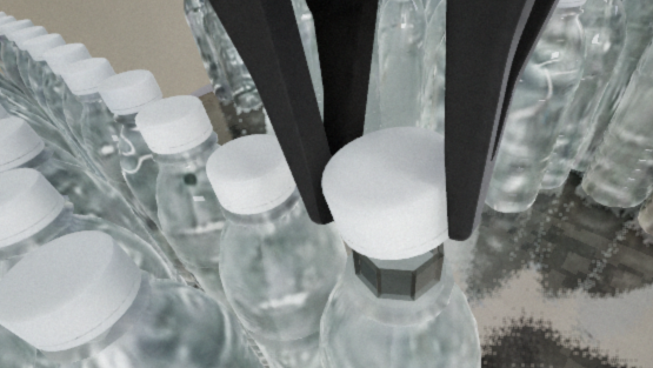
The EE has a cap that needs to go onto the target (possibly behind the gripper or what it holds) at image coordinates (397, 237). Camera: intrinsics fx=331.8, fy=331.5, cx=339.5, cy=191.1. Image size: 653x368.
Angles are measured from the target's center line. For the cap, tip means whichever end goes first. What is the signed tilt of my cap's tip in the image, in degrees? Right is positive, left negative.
11°

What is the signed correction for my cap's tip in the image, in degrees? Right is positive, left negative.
-11°
